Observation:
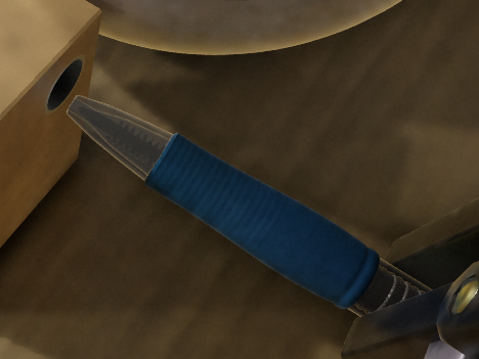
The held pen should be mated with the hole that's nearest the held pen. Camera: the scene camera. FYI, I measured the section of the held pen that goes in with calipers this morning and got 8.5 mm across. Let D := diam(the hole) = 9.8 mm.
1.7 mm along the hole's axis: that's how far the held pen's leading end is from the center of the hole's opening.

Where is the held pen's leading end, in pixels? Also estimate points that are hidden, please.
(71, 103)
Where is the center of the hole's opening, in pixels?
(65, 84)
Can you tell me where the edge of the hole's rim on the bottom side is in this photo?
(49, 110)
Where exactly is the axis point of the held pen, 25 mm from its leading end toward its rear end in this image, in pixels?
(201, 185)
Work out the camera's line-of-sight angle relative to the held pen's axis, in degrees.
85.9
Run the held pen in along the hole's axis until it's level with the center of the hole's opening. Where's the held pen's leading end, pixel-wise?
(63, 98)
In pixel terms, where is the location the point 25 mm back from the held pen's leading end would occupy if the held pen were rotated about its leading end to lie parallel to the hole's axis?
(200, 185)
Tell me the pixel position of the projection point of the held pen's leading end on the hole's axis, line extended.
(73, 90)
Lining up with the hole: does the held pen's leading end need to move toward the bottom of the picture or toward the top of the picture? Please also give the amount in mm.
2.1 mm up
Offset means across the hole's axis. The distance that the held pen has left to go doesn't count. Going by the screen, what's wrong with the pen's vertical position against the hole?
It's low
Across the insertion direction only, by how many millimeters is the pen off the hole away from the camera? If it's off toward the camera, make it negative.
+3.4 mm
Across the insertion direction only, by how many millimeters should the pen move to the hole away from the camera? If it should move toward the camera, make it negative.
-3.4 mm
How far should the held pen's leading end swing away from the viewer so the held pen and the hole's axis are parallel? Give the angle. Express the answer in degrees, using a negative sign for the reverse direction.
11.6
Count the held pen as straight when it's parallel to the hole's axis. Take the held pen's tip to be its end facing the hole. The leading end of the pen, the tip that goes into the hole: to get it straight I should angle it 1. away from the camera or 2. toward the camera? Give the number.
1
